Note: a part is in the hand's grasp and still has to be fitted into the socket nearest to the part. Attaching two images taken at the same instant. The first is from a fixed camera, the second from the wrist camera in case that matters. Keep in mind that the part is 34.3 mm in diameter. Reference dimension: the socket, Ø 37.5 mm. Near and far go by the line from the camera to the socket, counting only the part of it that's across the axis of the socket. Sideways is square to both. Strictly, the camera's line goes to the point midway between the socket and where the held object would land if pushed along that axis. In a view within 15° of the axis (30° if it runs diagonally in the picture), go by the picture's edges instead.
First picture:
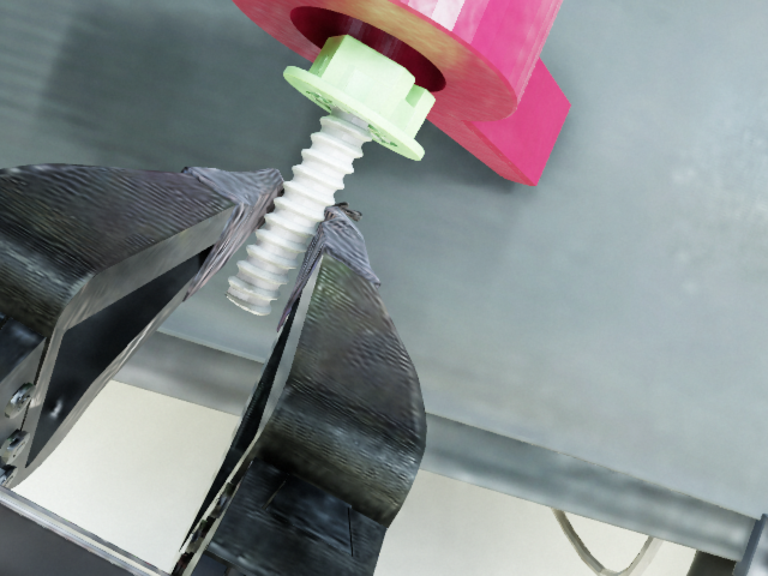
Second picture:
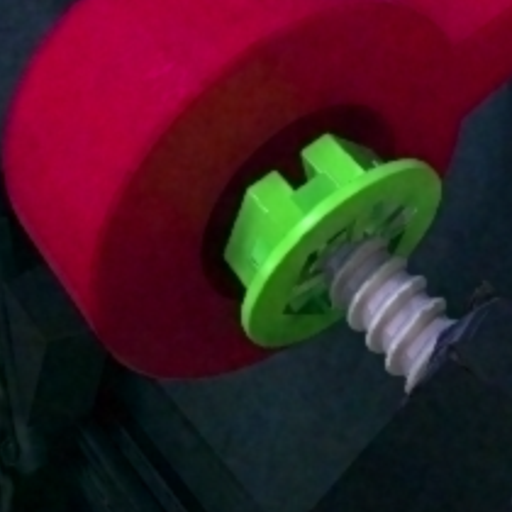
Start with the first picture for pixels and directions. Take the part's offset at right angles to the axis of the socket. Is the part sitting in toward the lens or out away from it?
in
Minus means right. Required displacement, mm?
4.1 mm
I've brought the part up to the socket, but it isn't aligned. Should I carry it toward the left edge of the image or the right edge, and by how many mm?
The left edge, 4.1 mm
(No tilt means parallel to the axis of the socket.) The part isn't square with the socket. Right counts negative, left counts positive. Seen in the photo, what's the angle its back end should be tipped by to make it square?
-8°
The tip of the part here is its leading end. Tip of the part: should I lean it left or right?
Left.
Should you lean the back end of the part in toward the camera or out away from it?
toward
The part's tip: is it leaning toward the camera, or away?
toward
